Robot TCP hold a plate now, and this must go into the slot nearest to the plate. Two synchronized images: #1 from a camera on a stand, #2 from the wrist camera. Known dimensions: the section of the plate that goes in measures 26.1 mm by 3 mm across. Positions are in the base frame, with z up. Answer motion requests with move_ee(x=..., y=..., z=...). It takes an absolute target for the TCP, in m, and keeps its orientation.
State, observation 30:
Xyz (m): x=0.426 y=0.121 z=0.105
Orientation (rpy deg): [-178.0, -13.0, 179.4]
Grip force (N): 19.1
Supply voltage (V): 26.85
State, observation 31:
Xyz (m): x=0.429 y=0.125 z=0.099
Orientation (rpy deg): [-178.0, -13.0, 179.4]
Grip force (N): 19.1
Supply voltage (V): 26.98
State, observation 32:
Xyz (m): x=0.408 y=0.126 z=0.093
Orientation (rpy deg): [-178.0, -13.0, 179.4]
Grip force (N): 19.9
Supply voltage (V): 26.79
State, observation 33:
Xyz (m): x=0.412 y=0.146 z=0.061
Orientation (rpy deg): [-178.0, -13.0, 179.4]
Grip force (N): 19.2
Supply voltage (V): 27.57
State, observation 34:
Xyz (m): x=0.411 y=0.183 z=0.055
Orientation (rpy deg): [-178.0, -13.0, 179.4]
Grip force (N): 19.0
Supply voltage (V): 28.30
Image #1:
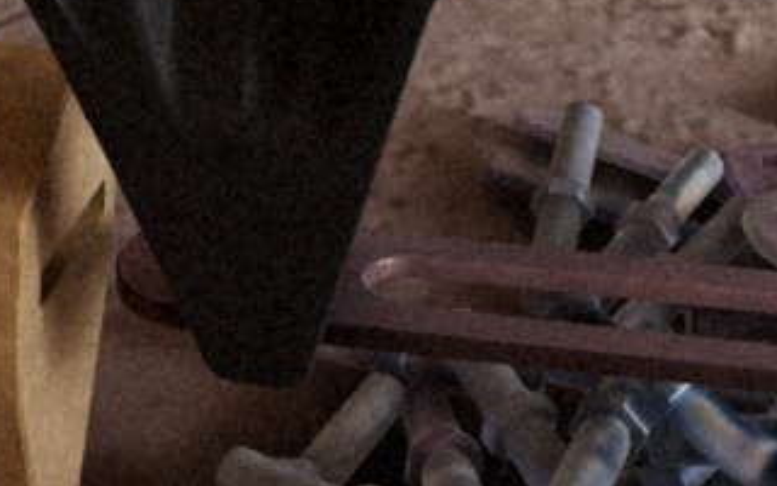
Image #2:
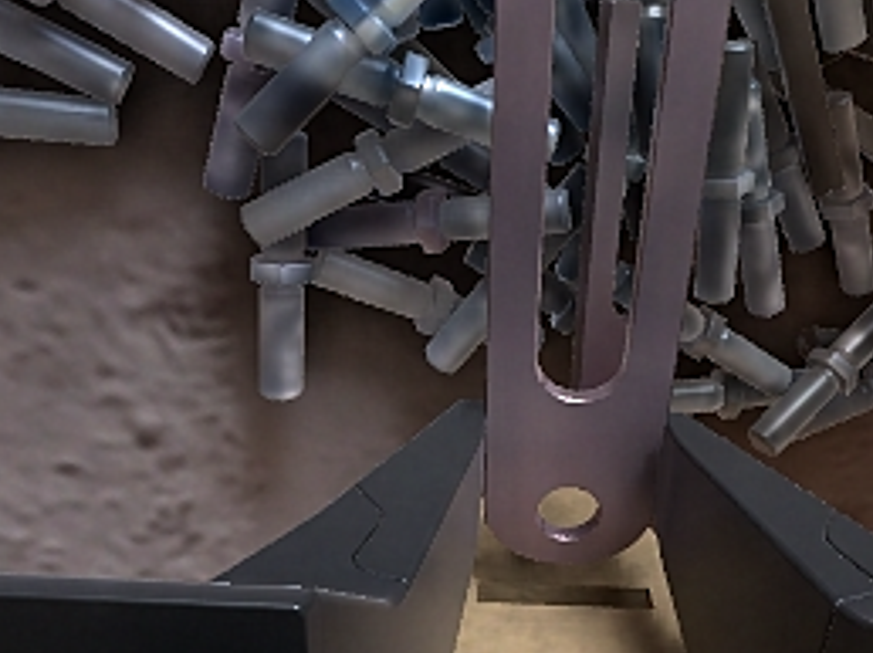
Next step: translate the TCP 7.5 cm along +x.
move_ee(x=0.486, y=0.183, z=0.055)
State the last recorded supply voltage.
28.30 V
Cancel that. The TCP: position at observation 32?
x=0.408 y=0.126 z=0.093
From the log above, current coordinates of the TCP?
x=0.411 y=0.183 z=0.055
